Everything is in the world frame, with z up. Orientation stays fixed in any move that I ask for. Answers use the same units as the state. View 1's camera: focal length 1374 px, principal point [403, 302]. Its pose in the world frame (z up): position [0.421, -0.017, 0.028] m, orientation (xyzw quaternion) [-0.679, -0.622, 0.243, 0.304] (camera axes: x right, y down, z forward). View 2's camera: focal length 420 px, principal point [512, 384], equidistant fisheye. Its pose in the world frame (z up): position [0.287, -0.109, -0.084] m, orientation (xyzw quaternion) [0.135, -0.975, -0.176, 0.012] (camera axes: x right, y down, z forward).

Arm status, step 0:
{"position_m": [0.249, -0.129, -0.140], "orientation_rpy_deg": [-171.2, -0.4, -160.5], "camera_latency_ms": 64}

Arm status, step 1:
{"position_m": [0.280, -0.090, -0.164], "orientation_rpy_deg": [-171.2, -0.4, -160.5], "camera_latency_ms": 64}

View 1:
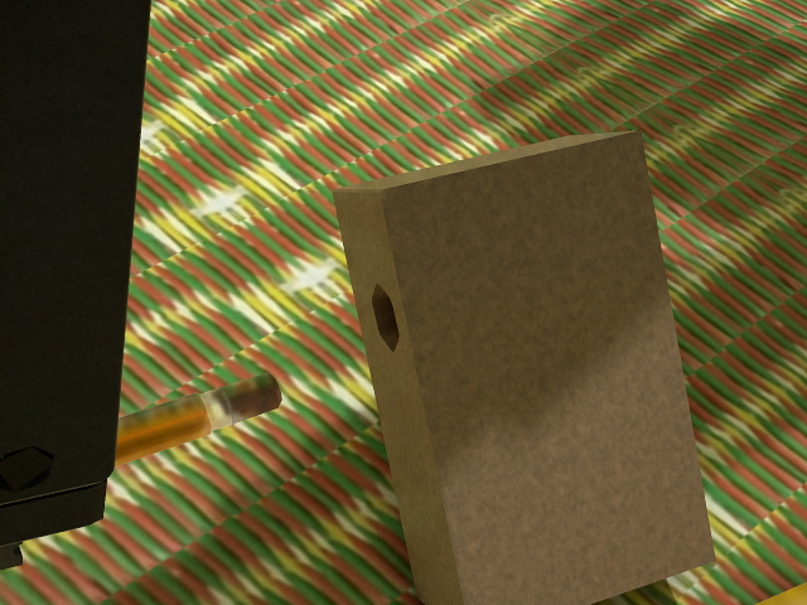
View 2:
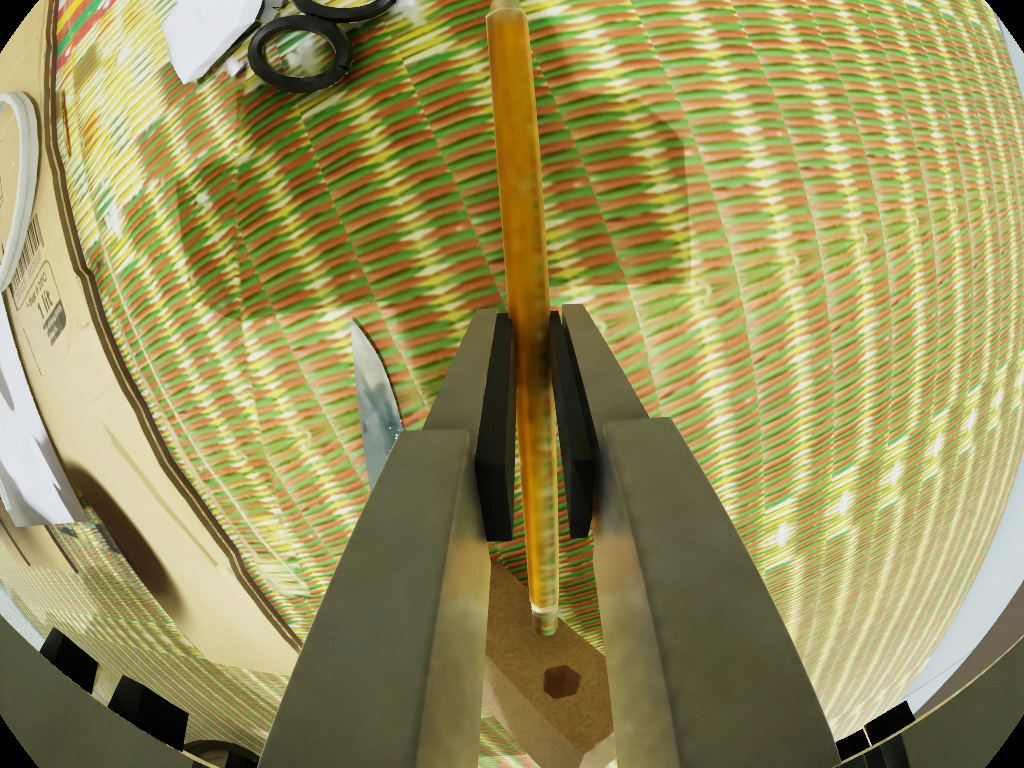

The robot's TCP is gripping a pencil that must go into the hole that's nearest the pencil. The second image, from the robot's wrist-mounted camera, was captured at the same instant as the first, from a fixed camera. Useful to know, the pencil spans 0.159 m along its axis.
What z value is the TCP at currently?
-0.164 m
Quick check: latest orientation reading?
[-171.2, -0.4, -160.5]
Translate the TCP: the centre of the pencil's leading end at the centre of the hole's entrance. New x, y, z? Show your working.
Now at [0.280, -0.090, -0.164]
Move by [-0.012, 0.021, 0.005]
x: 0.280 - 0.012 = 0.268
y: -0.090 + 0.021 = -0.069
z: -0.164 + 0.005 = -0.159
Final answer: [0.268, -0.069, -0.159]
